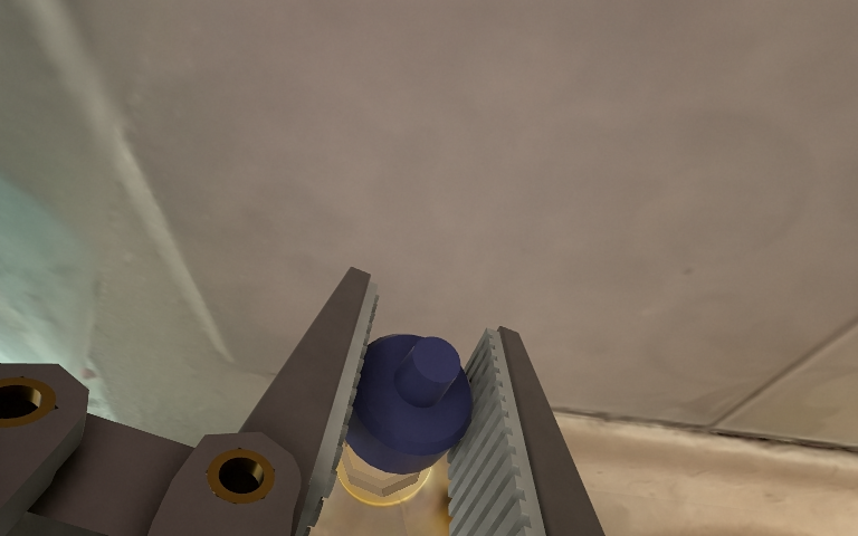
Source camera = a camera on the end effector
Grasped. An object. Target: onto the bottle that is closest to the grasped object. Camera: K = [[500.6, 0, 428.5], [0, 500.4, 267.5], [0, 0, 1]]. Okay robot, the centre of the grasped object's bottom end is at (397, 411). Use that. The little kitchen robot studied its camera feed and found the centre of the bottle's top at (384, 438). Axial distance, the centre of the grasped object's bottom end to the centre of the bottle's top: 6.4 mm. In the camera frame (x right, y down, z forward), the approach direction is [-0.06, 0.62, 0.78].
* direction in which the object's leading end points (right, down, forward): [-0.35, 0.62, 0.70]
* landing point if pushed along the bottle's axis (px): (397, 423)

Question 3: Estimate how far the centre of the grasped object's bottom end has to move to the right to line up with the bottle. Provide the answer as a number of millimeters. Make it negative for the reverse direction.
-2.8

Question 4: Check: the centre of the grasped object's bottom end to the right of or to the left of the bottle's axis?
right

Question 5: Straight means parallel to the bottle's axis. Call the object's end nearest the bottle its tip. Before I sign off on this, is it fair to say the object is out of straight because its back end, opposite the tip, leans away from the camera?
Yes

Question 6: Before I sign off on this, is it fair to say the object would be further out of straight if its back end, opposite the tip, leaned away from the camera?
Yes

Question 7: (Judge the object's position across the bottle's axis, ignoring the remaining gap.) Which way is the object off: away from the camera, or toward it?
away

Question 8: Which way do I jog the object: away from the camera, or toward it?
toward

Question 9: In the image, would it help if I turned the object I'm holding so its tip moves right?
Yes

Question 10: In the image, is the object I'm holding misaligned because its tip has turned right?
No
